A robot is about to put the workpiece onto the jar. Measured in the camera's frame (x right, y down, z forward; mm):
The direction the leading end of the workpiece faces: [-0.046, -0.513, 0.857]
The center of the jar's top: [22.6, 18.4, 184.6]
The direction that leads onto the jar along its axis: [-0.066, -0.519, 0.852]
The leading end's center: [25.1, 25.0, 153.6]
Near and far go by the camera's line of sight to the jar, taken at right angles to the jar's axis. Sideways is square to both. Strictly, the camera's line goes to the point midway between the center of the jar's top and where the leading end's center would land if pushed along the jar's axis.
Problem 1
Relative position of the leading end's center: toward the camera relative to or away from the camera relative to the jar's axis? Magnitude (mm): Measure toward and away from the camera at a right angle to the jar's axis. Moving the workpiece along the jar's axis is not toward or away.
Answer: toward, 10 mm

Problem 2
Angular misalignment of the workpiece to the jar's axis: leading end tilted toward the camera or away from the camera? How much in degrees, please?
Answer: away, 1°

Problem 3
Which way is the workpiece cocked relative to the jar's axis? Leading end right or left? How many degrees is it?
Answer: right, 1°

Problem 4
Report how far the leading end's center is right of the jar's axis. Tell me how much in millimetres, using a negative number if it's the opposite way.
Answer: +4
